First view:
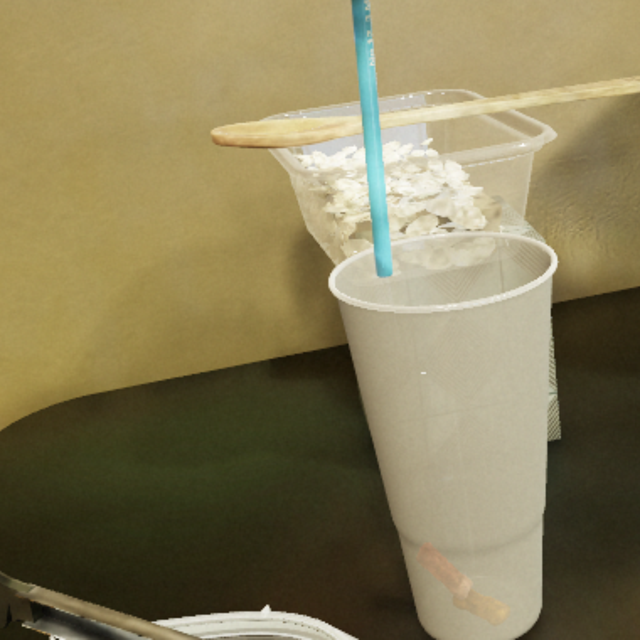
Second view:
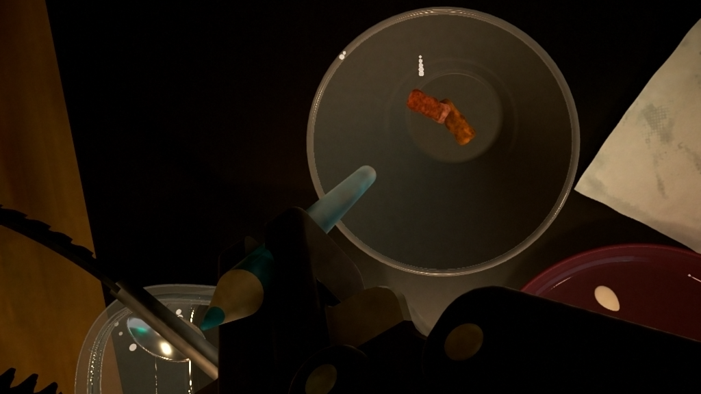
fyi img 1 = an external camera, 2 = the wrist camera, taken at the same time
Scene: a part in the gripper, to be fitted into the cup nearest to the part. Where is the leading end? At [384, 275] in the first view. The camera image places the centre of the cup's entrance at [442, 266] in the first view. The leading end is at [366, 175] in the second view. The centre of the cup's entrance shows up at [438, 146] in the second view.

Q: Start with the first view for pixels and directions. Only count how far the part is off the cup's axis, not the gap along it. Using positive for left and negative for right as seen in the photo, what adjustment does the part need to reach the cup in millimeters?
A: -25 mm
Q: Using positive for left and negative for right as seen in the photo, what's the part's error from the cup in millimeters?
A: +25 mm
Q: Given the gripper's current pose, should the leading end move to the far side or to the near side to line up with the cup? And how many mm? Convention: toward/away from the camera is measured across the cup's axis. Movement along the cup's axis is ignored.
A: 13 mm to the far side
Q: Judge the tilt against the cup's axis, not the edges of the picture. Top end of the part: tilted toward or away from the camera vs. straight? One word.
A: away
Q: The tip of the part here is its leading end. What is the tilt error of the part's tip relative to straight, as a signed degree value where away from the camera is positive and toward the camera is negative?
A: -2°
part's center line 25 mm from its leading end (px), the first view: [379, 218]
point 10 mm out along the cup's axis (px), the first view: [440, 244]
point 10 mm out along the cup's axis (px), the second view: [436, 149]
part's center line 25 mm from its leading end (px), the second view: [357, 183]
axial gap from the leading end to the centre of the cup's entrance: 3 mm
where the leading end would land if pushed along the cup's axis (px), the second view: [367, 173]
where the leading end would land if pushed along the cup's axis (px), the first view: [385, 282]
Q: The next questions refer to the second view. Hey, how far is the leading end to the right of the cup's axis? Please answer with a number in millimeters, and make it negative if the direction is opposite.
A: -26
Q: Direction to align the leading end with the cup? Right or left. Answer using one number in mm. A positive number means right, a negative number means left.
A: 26
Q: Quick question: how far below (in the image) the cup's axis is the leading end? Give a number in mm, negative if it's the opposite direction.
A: 11
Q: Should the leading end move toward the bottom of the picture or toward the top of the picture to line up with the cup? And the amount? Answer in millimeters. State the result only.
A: 11 mm up
